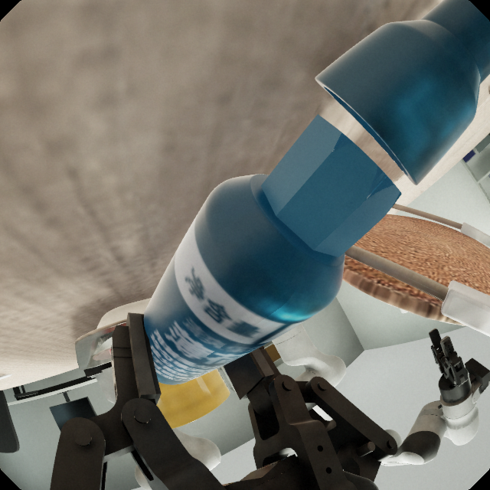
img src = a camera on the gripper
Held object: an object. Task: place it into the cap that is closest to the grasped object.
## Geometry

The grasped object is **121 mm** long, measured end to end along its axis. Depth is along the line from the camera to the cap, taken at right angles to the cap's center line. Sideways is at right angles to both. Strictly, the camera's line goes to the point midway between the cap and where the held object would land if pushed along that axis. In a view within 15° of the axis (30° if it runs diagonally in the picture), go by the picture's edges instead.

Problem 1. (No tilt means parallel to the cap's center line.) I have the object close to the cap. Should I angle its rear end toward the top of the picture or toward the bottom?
Top
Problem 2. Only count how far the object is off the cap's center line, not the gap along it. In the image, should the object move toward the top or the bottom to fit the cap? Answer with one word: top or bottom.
top
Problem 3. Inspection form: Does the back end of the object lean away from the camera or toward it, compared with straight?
The back end leans 4.9° toward the camera.
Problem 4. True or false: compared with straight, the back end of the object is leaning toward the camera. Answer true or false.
true
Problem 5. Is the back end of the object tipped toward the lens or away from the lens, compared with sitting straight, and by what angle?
Toward the lens, 4.9°
